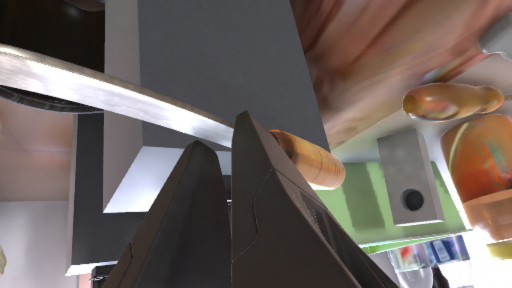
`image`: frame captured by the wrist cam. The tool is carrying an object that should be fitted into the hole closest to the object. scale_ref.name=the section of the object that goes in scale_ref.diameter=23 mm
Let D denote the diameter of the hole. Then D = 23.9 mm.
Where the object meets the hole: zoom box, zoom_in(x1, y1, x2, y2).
zoom_in(240, 18, 510, 288)
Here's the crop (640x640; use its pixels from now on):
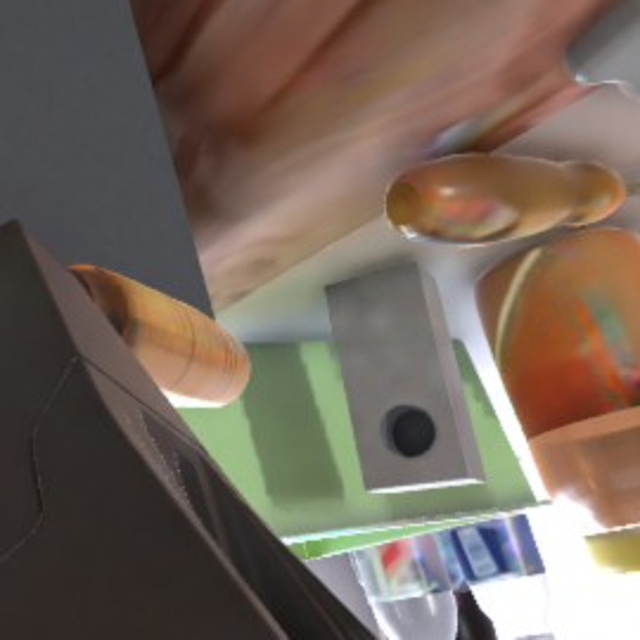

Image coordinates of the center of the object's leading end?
(210, 368)

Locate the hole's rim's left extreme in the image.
(379, 432)

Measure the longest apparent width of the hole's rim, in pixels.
57

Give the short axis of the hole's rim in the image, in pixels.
53

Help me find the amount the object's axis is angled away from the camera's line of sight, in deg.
17

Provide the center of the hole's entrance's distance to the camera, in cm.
40.3 cm

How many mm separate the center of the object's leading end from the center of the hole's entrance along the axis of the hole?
Unclear when looking along the axis: probably 169 to 210 mm. A look from the side would settle it.

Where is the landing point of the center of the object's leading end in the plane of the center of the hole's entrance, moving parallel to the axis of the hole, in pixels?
(405, 431)

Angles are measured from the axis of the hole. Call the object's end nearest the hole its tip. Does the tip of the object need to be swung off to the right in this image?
Yes.

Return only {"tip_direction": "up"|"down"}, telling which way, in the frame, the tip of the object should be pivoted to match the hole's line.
{"tip_direction": "down"}

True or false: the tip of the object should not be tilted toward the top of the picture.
True
